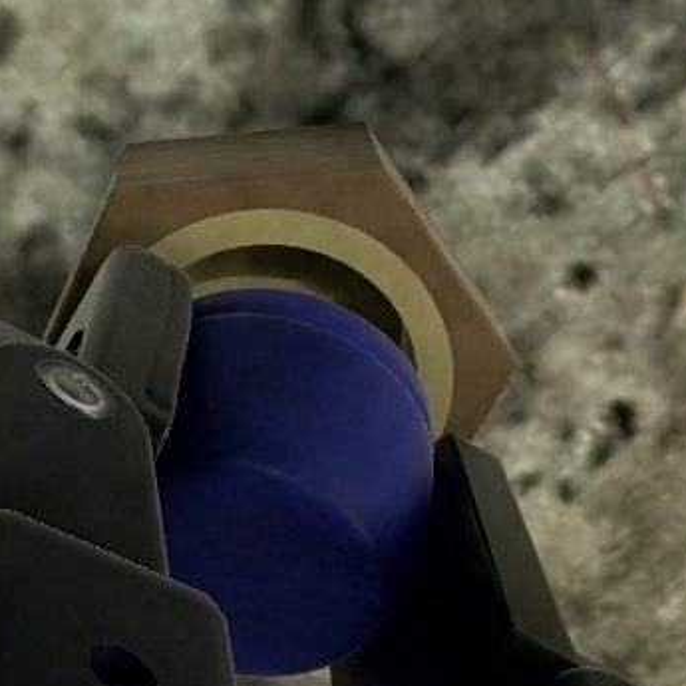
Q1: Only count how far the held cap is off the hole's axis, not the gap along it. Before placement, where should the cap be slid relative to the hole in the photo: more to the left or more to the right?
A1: It should be slid more to the left.
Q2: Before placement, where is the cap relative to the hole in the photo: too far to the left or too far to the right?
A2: It's too far to the right.
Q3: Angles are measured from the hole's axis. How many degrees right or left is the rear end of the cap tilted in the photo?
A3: 12° left.
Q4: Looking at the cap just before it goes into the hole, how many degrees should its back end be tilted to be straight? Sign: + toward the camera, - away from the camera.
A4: +13°
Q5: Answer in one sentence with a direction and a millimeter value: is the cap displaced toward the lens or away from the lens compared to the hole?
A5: It is displaced 4 mm toward the lens.
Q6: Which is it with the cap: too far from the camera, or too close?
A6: Too close to the camera, 4 mm.
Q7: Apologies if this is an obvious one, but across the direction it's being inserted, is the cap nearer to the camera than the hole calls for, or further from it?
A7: nearer
